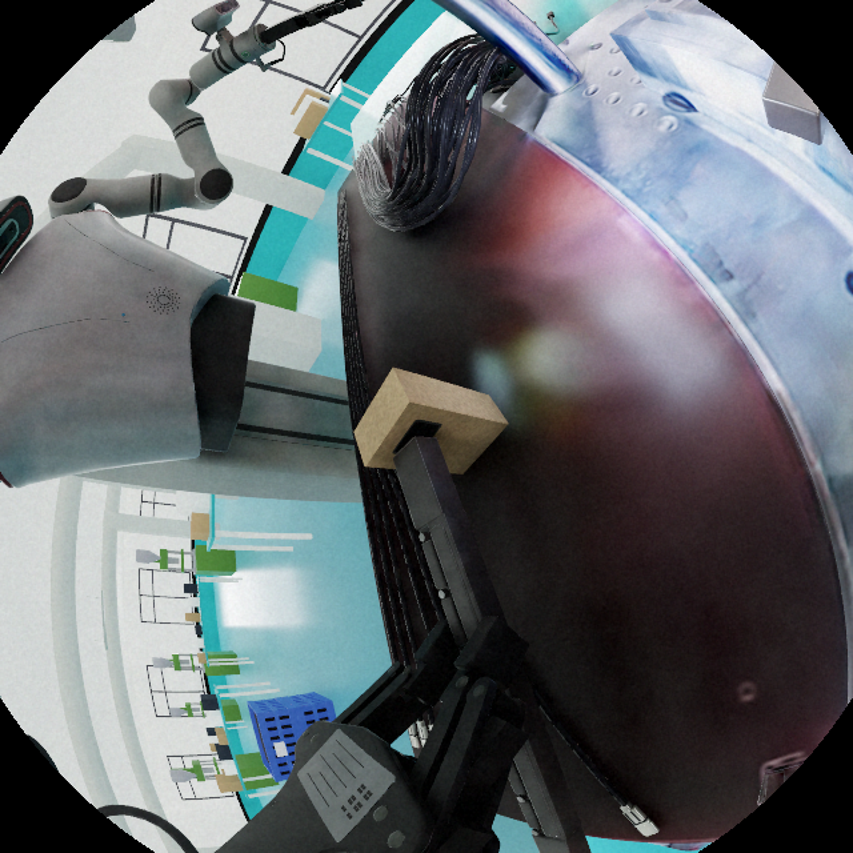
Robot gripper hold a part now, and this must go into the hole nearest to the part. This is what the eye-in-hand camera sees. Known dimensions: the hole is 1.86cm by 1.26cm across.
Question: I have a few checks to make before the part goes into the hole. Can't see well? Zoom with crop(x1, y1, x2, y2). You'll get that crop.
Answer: crop(310, 350, 540, 580)
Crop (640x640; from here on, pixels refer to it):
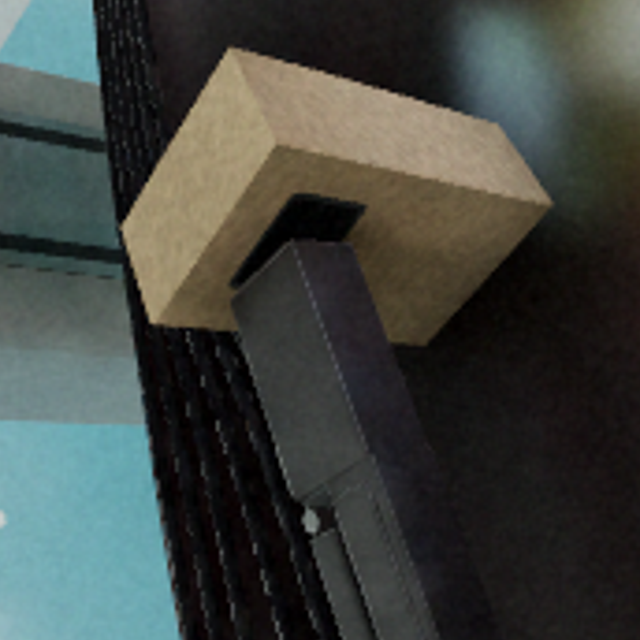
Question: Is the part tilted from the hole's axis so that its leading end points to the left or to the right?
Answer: right
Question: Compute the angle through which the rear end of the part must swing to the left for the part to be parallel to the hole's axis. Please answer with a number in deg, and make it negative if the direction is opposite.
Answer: -4.6
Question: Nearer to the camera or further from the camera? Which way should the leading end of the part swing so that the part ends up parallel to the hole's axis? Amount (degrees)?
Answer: 11.1 deg further
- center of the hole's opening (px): (297, 246)
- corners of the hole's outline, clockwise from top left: (294, 197), (362, 209), (299, 290), (232, 283)
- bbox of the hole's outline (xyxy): [232, 197, 362, 290]
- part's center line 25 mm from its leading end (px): (342, 424)
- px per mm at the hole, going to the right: 6.7
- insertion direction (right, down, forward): [-0.35, -0.71, 0.61]
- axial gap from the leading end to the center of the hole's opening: 3.3 mm
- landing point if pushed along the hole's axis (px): (281, 253)
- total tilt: 12.0 deg
